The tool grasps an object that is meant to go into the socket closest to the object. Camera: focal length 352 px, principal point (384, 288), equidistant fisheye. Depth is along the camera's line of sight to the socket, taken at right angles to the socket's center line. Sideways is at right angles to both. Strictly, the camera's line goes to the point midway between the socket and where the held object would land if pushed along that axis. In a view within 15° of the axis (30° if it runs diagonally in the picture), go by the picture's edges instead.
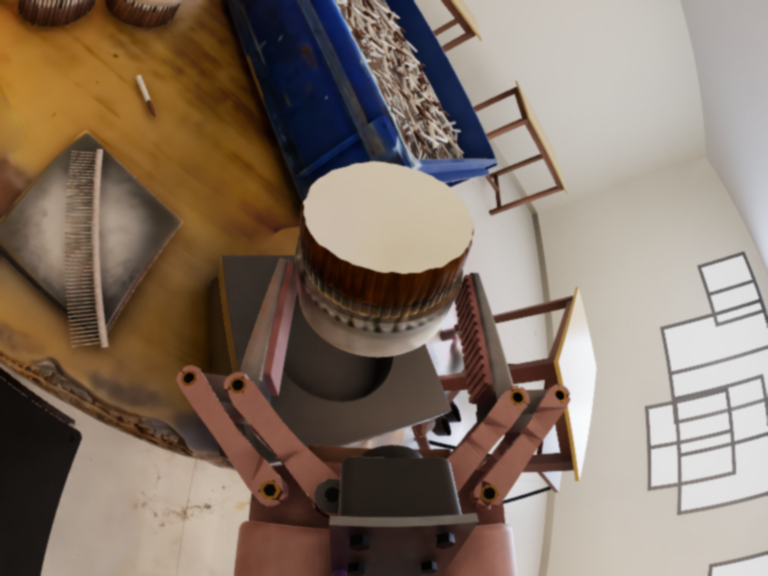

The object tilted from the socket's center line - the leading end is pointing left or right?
right

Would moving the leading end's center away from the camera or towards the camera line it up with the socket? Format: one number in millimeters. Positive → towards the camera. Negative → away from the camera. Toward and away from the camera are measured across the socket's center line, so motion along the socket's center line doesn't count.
7

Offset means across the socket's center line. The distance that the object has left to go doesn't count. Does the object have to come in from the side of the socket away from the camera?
Yes
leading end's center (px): (374, 290)
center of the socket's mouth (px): (334, 337)
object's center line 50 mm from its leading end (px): (387, 220)
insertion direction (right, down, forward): [-0.47, 0.53, 0.71]
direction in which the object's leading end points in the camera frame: [-0.13, 0.61, 0.78]
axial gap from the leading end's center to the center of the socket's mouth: 50 mm
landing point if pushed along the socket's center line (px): (340, 330)
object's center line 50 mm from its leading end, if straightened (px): (424, 231)
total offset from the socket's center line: 7 mm
